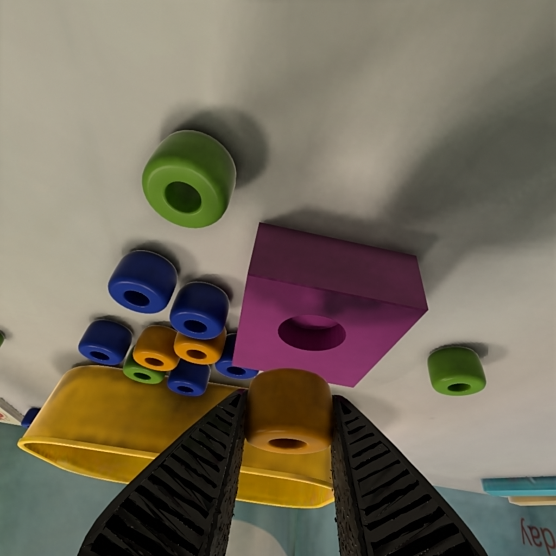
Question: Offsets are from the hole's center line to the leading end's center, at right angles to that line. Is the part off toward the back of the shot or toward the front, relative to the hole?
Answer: Toward the front
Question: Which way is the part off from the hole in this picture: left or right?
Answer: left
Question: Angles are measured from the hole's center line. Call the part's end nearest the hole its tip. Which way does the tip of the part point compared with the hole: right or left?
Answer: Left
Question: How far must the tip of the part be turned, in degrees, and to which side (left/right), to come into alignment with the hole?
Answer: 2.7 degrees, right
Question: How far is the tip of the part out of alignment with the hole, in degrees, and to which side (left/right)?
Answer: 2.7 degrees, left
